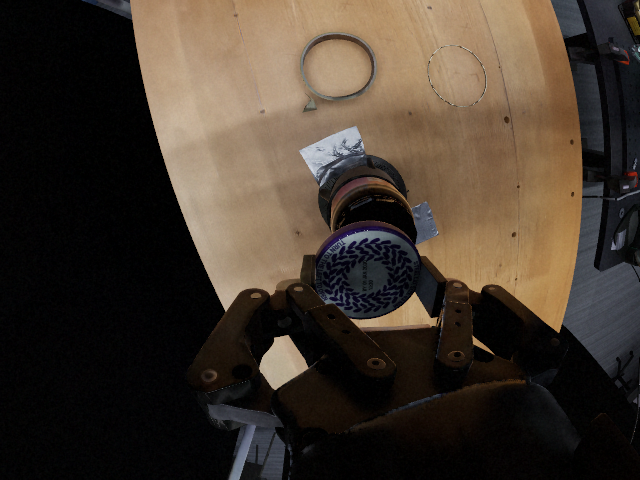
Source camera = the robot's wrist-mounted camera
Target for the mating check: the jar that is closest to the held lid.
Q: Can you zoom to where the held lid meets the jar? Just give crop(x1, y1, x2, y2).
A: crop(270, 150, 470, 350)
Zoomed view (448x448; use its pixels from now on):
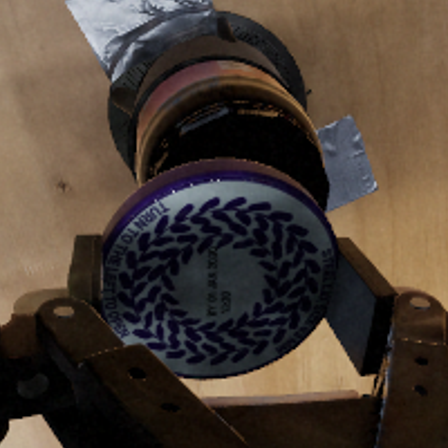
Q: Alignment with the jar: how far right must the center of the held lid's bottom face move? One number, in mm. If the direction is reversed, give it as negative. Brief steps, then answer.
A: Leading end at [215, 268], jar at [242, 201]
Gap along the axis ≈ 36.8 mm
Pushed straight on, it lands at [204, 216]
Its miss has a component of 40.1 px left
Scale that way ≈ 3.05 px/mm
Offset = 40.1 / 3.05 = 13.1 mm
Answer: 13.1
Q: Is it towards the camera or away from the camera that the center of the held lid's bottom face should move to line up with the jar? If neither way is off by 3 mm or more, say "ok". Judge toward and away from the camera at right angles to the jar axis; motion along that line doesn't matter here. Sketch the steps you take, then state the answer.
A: Leading end at [215, 268], jar at [242, 201]
Gap along the axis ≈ 36.8 mm
Pushed straight on, it lands at [204, 216]
Its miss has a component of 3.7 px away from the camera
Scale that way ≈ 2.81 px/mm
Offset = 3.7 / 2.81 = 1.3 mm
Answer: ok
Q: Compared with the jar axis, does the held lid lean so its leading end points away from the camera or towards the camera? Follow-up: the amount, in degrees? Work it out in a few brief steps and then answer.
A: If it were straight, the held lid would be seen about 28° from end-on
It's seen about 34° from end-on
Its rear end leans 34 - 28 = 6° away from the camera, so its leading end points towards the camera
Answer: towards, 6°
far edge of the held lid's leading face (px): [240, 353]
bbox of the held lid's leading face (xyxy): [95, 157, 329, 358]
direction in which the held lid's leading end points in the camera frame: [-0.01, -0.45, 0.89]
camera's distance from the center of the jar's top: 20.4 cm
